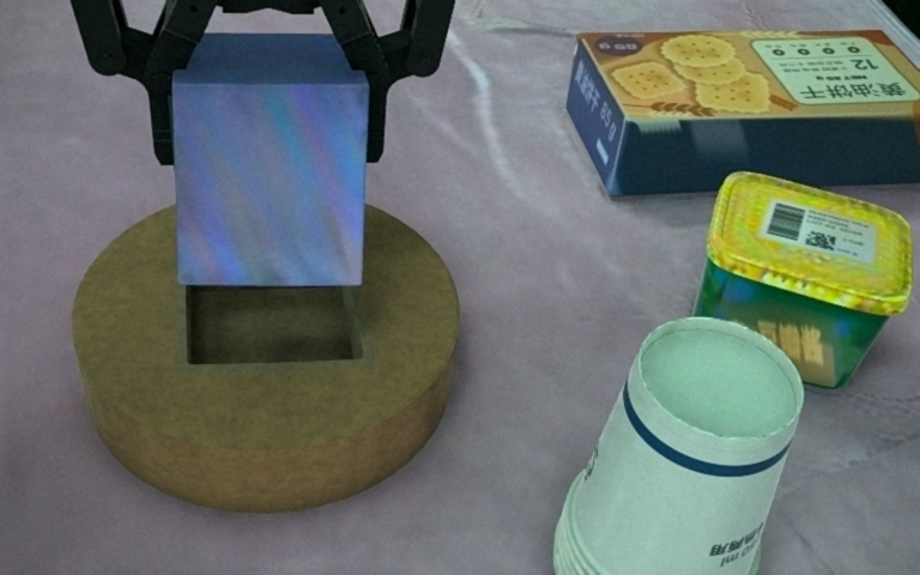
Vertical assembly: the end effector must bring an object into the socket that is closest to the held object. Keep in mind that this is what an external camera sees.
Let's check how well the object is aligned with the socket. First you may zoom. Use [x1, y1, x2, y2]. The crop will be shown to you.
[80, 0, 540, 460]
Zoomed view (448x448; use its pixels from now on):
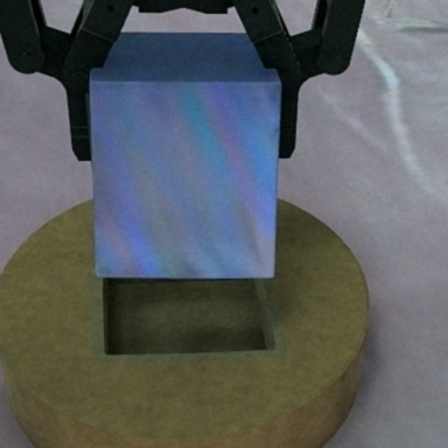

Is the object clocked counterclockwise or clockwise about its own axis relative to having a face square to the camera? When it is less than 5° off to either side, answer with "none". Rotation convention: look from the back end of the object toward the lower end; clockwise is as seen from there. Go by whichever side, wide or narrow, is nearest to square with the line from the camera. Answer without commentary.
none

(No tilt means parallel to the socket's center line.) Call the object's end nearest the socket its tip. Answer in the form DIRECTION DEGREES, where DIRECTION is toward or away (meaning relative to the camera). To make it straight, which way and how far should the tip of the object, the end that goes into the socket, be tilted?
away 14

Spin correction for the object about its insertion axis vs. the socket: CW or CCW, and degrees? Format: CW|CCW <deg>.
CCW 3

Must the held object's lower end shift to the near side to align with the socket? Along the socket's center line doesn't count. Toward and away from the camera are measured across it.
no

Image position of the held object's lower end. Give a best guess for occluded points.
(185, 239)

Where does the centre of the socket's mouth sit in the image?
(186, 292)

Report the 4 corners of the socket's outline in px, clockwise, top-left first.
(103, 240), (260, 235), (275, 349), (99, 358)

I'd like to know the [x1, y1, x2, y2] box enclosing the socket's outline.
[99, 235, 275, 358]

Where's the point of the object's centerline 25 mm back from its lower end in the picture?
(184, 182)

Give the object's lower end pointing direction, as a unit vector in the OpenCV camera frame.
[-0.06, 0.88, 0.47]

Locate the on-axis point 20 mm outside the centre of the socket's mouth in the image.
(185, 258)

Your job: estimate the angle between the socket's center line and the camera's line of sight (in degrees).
47

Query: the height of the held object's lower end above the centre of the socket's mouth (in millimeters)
33.8

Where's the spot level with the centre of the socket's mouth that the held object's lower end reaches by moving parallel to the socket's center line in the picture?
(187, 298)

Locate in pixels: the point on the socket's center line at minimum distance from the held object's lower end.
(184, 232)
